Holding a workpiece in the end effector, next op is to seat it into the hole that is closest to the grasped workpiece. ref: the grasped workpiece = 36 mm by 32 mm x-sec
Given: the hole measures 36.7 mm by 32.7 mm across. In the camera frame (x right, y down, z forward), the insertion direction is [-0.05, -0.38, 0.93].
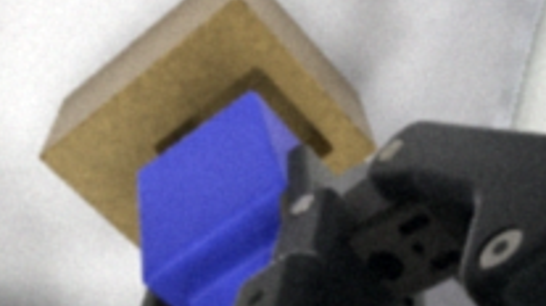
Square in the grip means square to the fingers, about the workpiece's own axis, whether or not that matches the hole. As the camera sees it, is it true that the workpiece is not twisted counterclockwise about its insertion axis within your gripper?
Yes
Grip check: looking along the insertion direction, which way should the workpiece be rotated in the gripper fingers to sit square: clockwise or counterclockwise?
Counterclockwise
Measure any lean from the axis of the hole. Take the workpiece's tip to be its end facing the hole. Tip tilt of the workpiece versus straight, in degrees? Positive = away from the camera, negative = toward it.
-5°
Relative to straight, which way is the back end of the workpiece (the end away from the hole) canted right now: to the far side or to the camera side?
Far side
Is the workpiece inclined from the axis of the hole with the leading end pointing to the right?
no
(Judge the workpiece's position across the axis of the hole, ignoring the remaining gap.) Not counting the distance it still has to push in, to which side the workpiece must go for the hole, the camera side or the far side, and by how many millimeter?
To the far side, 2.5 mm.
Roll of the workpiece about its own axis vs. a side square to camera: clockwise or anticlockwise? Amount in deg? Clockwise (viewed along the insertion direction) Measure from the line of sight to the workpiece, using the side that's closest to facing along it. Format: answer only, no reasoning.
27 degrees anticlockwise
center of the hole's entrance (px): (244,148)
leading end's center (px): (231,169)
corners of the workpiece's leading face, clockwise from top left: (133,170), (251,85), (325,168), (213,245)
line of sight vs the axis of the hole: 29 degrees
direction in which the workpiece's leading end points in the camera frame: [-0.17, -0.45, 0.88]
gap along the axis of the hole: 15.3 mm
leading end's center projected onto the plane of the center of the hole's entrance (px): (231,140)
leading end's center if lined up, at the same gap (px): (245,178)
